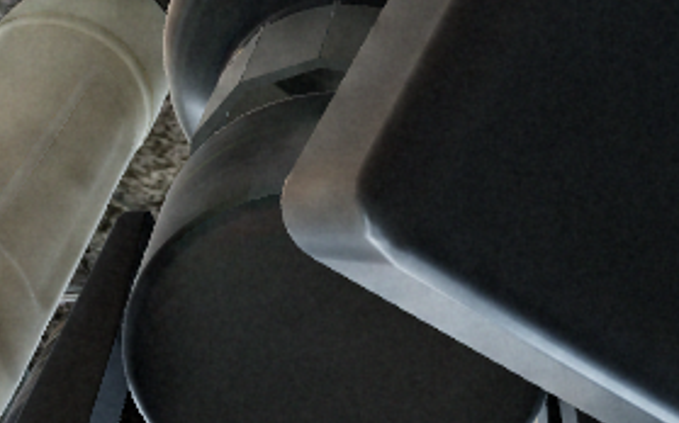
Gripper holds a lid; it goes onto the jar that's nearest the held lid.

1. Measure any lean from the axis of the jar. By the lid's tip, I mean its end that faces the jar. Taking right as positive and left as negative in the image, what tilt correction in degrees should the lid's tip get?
3°
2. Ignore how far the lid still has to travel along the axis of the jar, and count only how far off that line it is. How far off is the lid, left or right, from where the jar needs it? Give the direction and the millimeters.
2.3 mm right
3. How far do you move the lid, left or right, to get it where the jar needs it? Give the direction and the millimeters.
2.3 mm left
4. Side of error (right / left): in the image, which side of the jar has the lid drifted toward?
Right
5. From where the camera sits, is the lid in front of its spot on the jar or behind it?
behind
